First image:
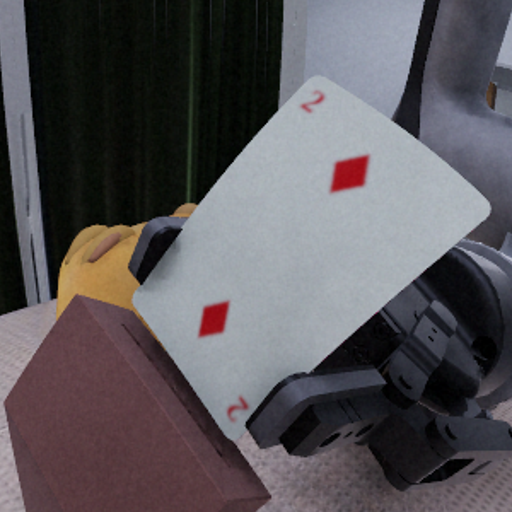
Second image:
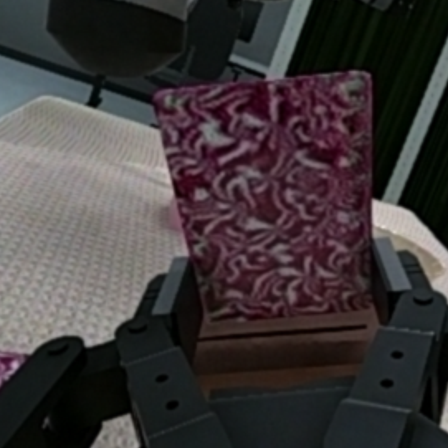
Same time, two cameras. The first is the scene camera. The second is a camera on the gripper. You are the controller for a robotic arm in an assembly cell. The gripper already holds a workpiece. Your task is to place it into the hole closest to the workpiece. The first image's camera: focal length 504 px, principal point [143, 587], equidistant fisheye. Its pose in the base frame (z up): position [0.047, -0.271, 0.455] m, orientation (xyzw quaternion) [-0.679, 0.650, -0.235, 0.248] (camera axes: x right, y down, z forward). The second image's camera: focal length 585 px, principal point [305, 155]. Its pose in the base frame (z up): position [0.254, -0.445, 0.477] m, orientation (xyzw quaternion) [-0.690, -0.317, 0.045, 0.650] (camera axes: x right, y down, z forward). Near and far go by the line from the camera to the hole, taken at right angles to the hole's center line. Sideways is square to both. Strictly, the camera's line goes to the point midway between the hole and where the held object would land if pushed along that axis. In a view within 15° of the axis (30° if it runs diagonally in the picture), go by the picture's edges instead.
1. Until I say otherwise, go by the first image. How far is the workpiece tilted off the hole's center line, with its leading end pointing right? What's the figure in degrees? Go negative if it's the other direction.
2
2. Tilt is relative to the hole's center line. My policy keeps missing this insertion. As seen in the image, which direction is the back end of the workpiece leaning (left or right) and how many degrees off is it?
Left, 2 degrees
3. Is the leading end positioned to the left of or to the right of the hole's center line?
left
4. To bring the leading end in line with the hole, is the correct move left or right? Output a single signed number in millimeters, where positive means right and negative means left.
3.3
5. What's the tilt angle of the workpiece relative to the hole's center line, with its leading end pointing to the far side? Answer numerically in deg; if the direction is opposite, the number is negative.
8
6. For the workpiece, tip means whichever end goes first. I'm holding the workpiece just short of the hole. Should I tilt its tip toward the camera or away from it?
Toward the camera.
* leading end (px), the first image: [177, 364]
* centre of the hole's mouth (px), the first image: [171, 387]
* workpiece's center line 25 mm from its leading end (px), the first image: [232, 300]
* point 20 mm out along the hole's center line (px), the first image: [218, 338]
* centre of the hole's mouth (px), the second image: [282, 333]
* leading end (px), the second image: [289, 316]
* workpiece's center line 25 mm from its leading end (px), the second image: [282, 261]
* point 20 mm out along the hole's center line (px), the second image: [279, 297]
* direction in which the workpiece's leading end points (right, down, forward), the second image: [0.07, 0.84, 0.53]
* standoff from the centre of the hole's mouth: 6.4 mm
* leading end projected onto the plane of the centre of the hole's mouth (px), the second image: [290, 327]
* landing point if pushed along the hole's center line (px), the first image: [162, 380]
